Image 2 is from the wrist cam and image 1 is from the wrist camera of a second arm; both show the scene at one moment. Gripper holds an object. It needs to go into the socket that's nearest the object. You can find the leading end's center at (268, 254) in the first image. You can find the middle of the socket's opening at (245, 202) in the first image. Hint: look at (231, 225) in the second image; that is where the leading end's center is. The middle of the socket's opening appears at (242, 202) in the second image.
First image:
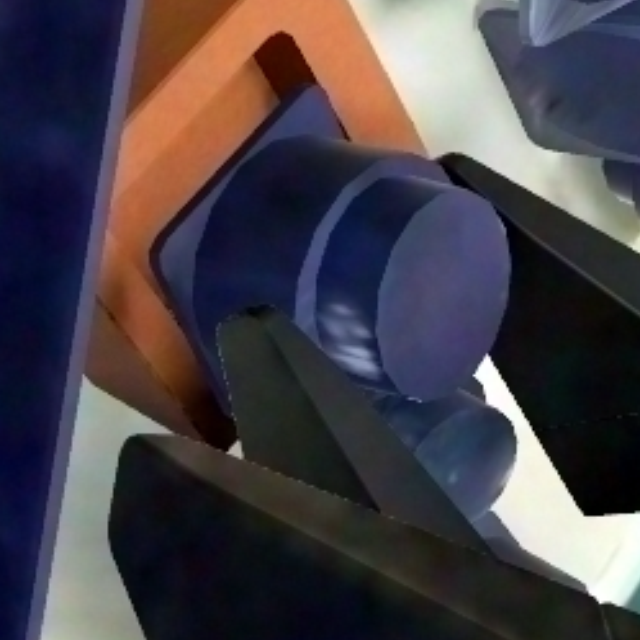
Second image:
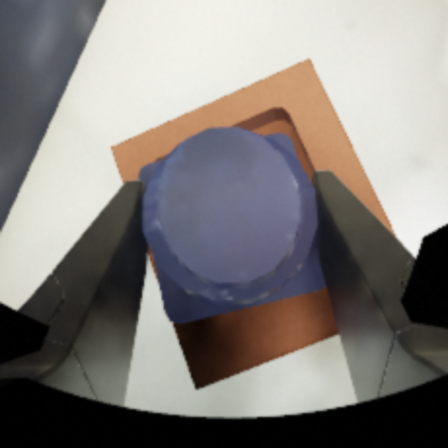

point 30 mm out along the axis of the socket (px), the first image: (406, 261)
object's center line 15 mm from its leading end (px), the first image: (354, 275)
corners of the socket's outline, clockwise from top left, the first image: (283, 20), (378, 188), (210, 368), (99, 217)
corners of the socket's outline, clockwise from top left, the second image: (145, 163), (284, 102), (350, 245), (198, 307)
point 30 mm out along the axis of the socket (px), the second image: (224, 181)
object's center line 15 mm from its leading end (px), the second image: (229, 214)
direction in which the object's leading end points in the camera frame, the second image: [0.06, 0.26, 0.96]
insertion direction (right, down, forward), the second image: [0.18, 0.20, 0.96]
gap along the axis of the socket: 6.0 mm
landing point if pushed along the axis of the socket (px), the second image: (234, 227)
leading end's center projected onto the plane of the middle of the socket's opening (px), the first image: (239, 243)

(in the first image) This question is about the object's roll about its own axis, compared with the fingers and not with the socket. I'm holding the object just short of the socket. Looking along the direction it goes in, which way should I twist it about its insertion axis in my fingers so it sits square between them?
Clockwise

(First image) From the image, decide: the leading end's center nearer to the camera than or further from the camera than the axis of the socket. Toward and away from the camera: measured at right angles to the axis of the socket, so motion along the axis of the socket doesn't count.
further

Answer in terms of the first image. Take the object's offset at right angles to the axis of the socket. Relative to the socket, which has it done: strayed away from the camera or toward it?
away

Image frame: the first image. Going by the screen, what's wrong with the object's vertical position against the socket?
It's low

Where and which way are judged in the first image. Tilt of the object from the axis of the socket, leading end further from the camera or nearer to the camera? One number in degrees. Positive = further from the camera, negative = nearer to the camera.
-3.0

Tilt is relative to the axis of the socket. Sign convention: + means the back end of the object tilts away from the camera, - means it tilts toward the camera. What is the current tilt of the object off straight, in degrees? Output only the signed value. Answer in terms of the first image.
+3.0

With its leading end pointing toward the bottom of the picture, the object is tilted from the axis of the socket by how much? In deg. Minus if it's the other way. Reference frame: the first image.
7.5

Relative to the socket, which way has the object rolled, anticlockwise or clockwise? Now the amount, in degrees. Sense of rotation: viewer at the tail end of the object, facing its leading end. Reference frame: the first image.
8.1° clockwise

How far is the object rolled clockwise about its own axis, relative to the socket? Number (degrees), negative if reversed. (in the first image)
8.1

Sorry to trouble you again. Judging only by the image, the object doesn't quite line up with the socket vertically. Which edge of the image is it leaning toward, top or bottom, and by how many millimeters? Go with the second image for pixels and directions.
Bottom, 7.1 mm

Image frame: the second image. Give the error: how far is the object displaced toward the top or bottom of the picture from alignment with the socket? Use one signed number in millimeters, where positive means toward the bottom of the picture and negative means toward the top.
+7.1 mm

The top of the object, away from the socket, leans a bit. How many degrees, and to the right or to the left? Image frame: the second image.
7.4° to the right

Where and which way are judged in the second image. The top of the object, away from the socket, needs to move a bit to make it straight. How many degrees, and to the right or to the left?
7.4° to the left

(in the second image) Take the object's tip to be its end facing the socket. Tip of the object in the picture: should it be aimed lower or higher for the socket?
higher

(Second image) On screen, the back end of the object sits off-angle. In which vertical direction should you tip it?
Down
